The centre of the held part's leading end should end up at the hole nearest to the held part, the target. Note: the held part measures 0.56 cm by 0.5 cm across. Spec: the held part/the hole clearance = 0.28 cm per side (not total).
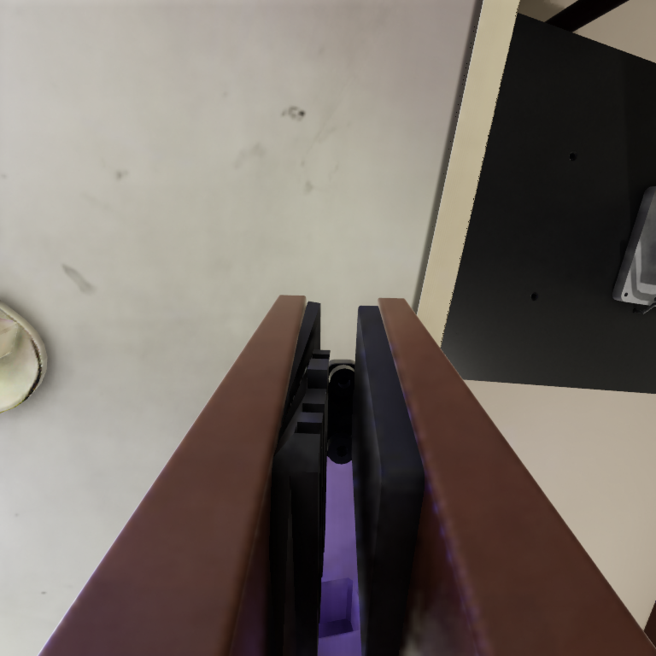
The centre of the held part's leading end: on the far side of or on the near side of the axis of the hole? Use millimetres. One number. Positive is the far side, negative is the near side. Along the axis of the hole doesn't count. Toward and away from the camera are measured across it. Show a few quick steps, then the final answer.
Leading end at (339, 457), hole at (330, 606)
Gap along the axis ≈ 28.5 mm
Pushed straight in, it lands at (334, 589)
Its miss has a component of 16.8 px to the far side
Scale that way ≈ 4.81 px/mm
Offset = 16.8 / 4.81 = 3.5 mm
Answer: 3.5
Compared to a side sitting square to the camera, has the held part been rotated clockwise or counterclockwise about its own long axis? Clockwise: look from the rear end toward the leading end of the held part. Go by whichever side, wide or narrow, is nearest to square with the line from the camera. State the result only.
counterclockwise
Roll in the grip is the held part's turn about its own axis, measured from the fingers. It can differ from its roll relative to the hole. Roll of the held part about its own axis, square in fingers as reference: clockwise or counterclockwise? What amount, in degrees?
counterclockwise, 5°
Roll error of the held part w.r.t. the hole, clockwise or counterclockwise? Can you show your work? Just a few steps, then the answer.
Across its leading end, its midline runs from (323, 457) to (355, 457)
Matched to the hole, that would run from (324, 459) to (355, 456)
So it's rolled about 9° clockwise
Answer: clockwise
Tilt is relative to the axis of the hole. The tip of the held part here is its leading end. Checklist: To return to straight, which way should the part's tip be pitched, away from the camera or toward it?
The tip should be pitched 3° away from the camera.
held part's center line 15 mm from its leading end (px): (342, 375)
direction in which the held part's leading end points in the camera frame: [-0.03, 0.98, 0.20]
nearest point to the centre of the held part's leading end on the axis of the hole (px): (336, 469)
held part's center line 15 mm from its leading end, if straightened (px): (343, 376)
